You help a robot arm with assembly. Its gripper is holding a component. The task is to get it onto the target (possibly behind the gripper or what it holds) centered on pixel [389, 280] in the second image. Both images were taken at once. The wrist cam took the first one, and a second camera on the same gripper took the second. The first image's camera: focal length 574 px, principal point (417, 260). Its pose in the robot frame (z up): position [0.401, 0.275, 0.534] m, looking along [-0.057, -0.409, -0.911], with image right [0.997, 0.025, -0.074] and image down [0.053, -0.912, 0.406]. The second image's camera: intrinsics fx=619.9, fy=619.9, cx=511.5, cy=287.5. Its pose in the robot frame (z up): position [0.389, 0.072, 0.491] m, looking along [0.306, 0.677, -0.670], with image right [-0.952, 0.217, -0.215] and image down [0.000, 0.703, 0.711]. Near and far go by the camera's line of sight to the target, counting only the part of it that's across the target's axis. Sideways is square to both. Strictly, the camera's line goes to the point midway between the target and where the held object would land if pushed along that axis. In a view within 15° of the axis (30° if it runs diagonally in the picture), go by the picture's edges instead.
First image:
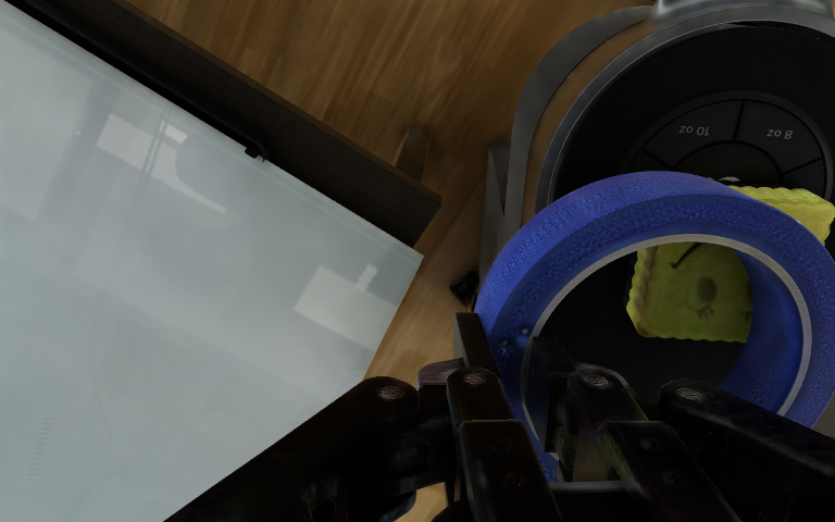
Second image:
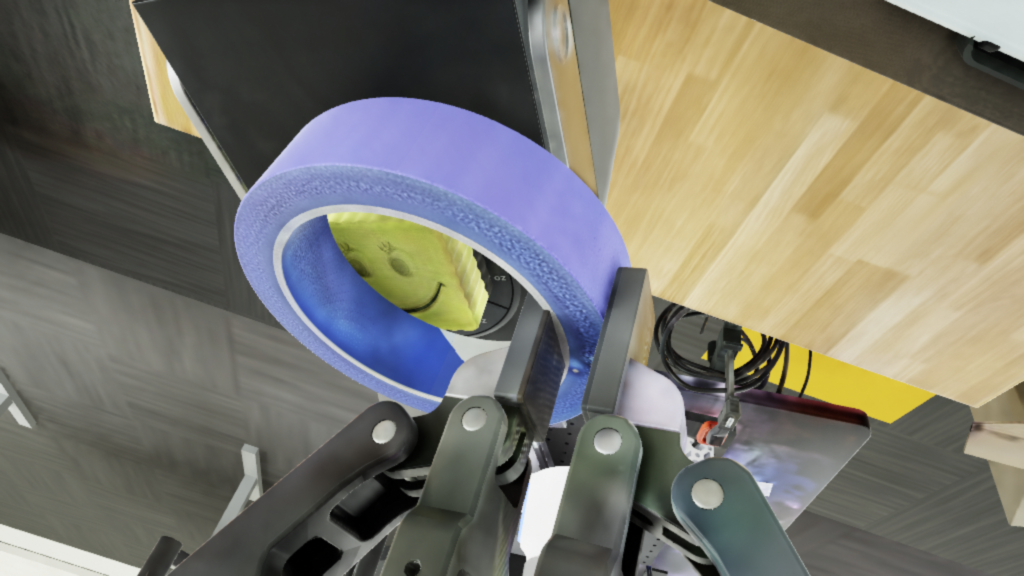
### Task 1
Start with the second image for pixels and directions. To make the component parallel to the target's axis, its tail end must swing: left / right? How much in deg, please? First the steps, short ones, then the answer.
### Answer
Leading end at (451, 257)
20 mm back along its center line: (424, 311)
If it were straight, that would be at (430, 309)
The difference has a component of 4.3 px left
At about 3.82 px/mm, that's 4.3 / 3.82 = 1.1 mm
Its tail end leans asin(1.1 / 20) = 3° that way, so its leading end points right
=> Right, 3°

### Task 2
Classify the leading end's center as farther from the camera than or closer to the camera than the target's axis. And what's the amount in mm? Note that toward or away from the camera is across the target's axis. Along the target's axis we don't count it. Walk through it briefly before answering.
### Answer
The second image: leading end at (451, 257), target at (389, 280)
The first image: leading end at (631, 330), target at (731, 274)
Let g be the gap along the axis, d the offset away from the second image's camera, and s the offset to the right in the second image
s ≈ 14.2 mm
In the second image it looks -13.5 mm out along the axis: 0.78 g + 0.62 d - 0.03 s = -13.5
In the first image it looks -32.8 mm across the axis (right is positive): 1.0 d - 0.08 s = -32.8
Solving: g = 8.4 mm, d = -31.7 mm
=> Closer, 31.7 mm

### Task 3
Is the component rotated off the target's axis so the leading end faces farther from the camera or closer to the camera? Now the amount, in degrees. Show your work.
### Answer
If it were straight, the component would be seen about 47° from end-on
It's seen about 53° from end-on
Its tail end leans 53 - 47 = 6° farther from the camera, so its leading end points closer to the camera
=> Closer, 6°

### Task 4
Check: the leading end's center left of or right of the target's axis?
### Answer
Right
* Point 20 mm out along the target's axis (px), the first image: (761, 304)
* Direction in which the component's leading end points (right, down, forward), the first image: [-0.03, -0.36, 0.93]
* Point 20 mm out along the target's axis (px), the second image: (366, 326)
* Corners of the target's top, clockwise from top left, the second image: (287, 223), (438, 217), (482, 332), (350, 329)
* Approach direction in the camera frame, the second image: [0.21, -0.71, 0.67]
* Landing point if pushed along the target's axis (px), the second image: (459, 237)
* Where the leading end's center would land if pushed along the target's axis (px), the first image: (624, 317)

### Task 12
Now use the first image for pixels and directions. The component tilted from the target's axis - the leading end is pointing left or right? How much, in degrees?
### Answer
Left, 6°

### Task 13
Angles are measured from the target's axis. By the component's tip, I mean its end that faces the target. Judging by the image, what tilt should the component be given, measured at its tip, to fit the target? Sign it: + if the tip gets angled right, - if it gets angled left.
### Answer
6°
